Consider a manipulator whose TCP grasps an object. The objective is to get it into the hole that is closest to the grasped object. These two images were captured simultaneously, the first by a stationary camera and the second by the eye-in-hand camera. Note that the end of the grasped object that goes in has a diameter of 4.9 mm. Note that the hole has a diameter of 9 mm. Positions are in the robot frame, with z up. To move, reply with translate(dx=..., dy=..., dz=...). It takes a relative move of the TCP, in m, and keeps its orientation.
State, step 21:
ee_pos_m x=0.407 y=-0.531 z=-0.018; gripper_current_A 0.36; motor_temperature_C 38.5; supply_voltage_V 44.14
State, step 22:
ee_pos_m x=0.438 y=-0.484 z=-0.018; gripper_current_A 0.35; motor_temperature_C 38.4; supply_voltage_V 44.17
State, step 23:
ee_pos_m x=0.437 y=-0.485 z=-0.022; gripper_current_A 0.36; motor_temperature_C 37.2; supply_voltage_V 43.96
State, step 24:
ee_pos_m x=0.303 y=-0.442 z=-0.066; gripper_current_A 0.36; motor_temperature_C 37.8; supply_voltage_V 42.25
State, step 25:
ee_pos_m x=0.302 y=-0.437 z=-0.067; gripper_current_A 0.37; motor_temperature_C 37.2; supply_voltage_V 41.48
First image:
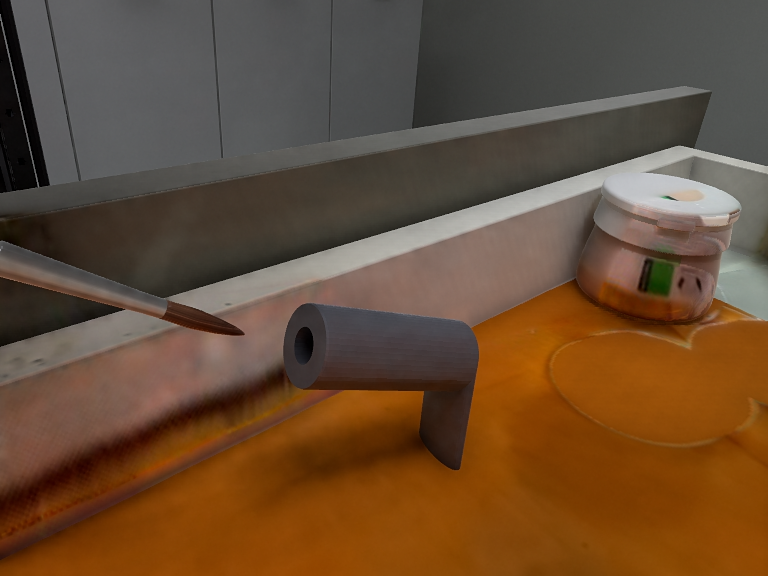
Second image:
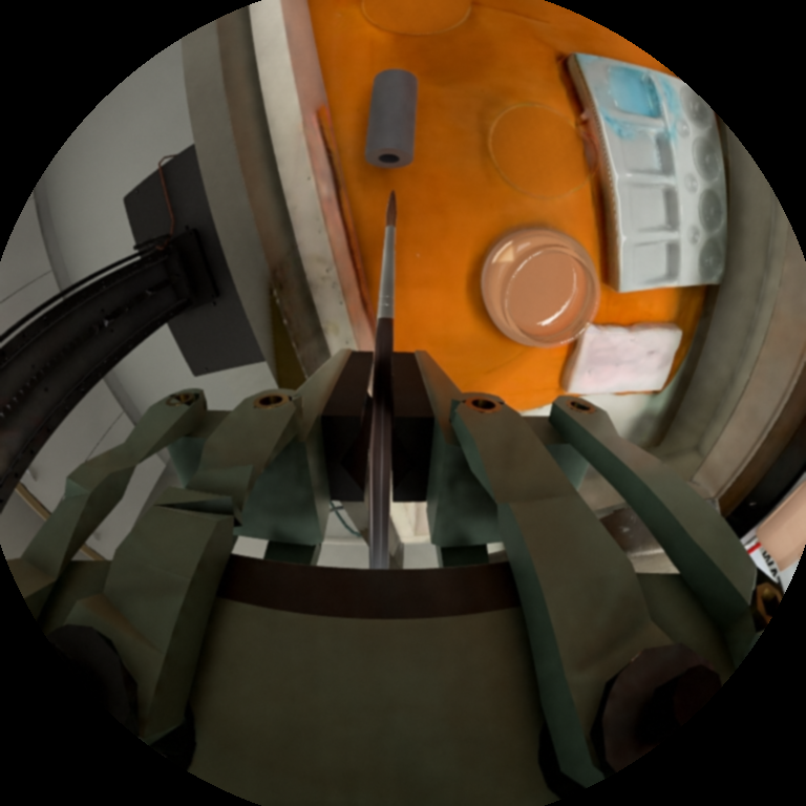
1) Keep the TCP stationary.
translate(dx=0.000, dy=0.000, dz=0.000)
